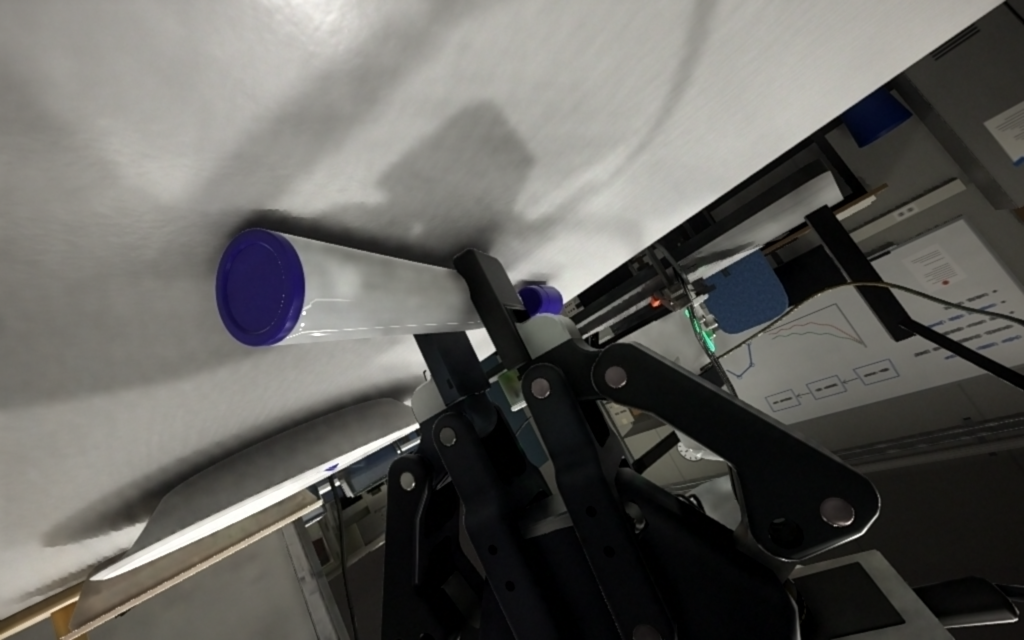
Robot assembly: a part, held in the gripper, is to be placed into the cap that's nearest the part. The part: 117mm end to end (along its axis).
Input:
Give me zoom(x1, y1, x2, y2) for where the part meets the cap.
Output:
zoom(490, 270, 590, 370)
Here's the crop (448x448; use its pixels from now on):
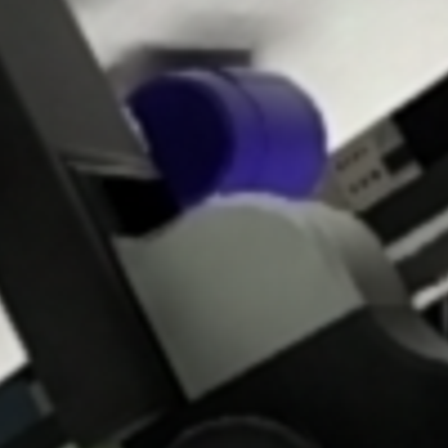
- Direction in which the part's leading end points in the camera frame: [0.38, -0.01, 0.92]
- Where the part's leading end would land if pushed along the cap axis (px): (194, 163)

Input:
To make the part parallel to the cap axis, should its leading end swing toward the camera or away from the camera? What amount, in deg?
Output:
Can't tell exactly from this view: somewhere between 22° toward and 16° away. A closer look or another angle would help.
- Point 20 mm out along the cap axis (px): (97, 139)
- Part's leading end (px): (141, 163)

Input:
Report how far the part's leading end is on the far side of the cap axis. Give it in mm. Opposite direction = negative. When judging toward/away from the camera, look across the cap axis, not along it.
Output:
-2.7
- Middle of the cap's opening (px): (171, 142)
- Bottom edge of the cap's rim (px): (170, 200)

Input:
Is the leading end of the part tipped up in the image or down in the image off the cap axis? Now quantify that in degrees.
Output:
Hard to tell from this view: somewhere between 10° up and 28° down. A closer look or another angle would help.
